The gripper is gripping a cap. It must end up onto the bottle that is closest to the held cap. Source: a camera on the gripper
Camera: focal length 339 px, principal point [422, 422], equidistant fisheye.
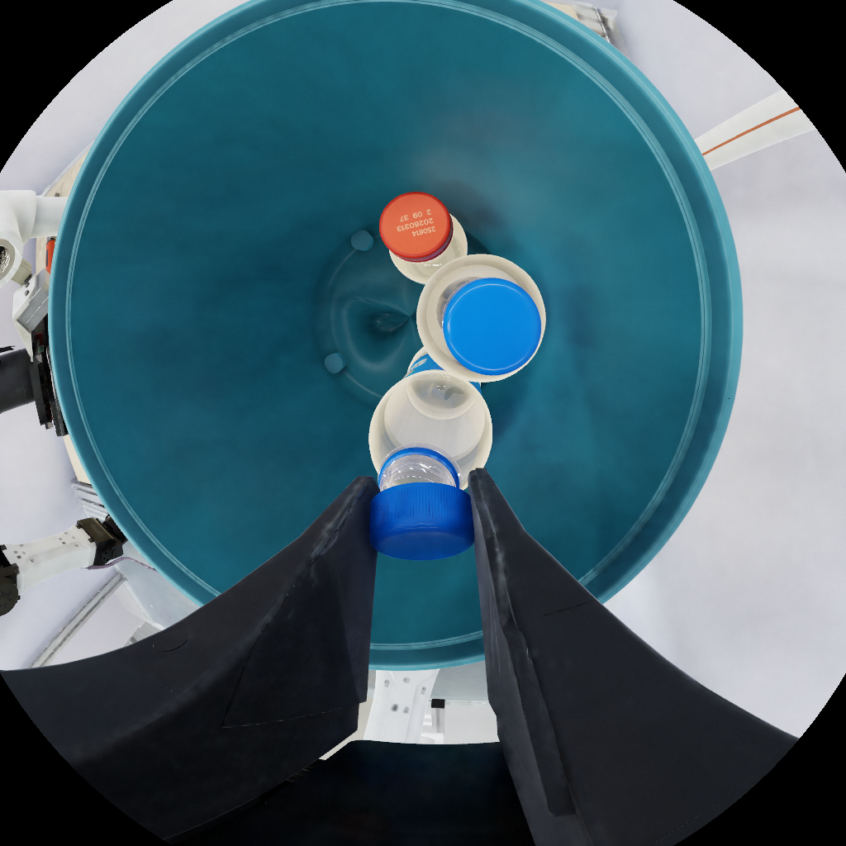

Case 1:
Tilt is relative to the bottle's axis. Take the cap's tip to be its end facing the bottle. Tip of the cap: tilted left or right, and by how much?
Left by 11.9°
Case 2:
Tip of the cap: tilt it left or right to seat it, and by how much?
Right by 11.9°
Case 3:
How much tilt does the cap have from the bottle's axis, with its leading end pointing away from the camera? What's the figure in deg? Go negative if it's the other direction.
-28.2
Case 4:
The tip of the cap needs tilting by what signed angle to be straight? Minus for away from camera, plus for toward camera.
-28.2°
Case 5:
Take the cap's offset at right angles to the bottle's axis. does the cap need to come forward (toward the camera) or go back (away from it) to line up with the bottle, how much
back, 8 mm
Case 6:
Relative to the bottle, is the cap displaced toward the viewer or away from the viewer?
Toward the viewer
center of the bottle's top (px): [414, 505]
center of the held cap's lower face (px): [421, 507]
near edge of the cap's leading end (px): [434, 482]
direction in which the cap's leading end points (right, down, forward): [-0.02, -0.77, 0.64]
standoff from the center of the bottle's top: 11 mm
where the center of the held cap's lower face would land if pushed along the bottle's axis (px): [425, 487]
